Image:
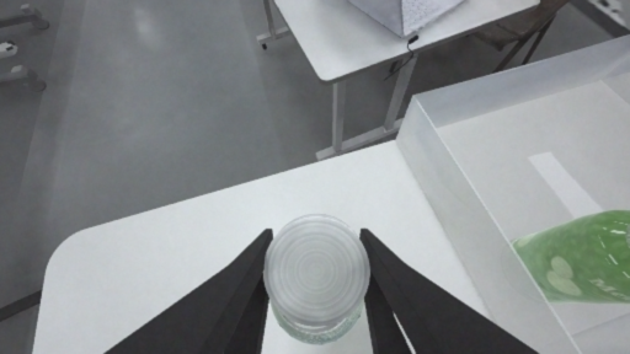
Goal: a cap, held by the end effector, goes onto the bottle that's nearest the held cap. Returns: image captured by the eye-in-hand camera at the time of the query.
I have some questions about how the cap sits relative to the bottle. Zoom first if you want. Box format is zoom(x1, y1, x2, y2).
zoom(190, 144, 400, 354)
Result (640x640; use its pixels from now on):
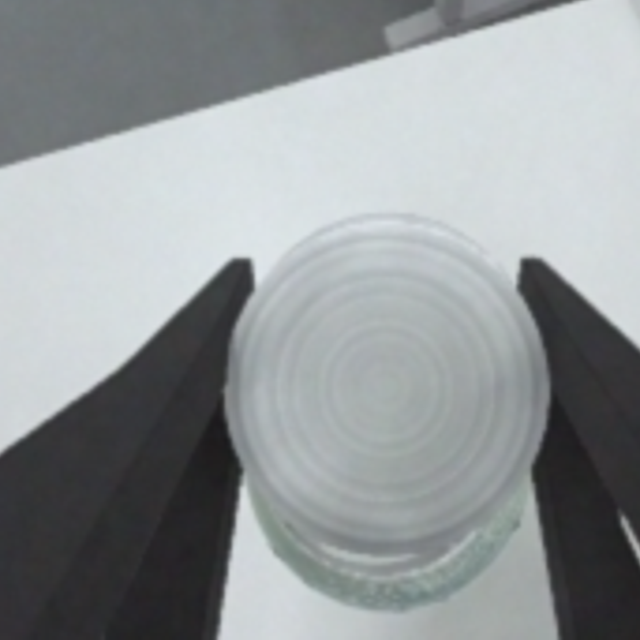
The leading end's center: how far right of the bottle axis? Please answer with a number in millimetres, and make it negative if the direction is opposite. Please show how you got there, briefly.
Leading end at (387, 361), bottle at (374, 428)
Gap along the axis ≈ 13.9 mm
Pushed straight on, it lands at (392, 374)
Its miss has a component of 17.7 px right
Scale that way ≈ 6.67 px/mm
Offset = 17.7 / 6.67 = 2.7 mm
So: +2.7
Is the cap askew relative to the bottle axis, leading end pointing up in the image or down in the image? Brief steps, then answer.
Leading end at (387, 361)
10 mm back along its center line: (385, 382)
If it were straight, that would be at (383, 350)
The difference has a component of 31.0 px down in the image
At about 8.45 px/mm, that's 31.0 / 8.45 = 3.7 mm
Its rear end leans asin(3.7 / 10) = 22° that way, so its leading end points up in the image
So: up
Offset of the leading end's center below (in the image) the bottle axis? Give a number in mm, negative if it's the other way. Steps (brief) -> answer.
Leading end at (387, 361), bottle at (374, 428)
Gap along the axis ≈ 13.9 mm
Pushed straight on, it lands at (392, 374)
Its miss has a component of 54.4 px up in the image
Scale that way ≈ 7.12 px/mm
Offset = 54.4 / 7.12 = 7.6 mm
So: -7.6
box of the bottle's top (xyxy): [258, 310, 491, 564]
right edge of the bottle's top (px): (492, 428)
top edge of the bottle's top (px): (374, 309)
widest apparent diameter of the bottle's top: 254 px
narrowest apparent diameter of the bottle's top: 233 px
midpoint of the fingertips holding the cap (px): (386, 289)
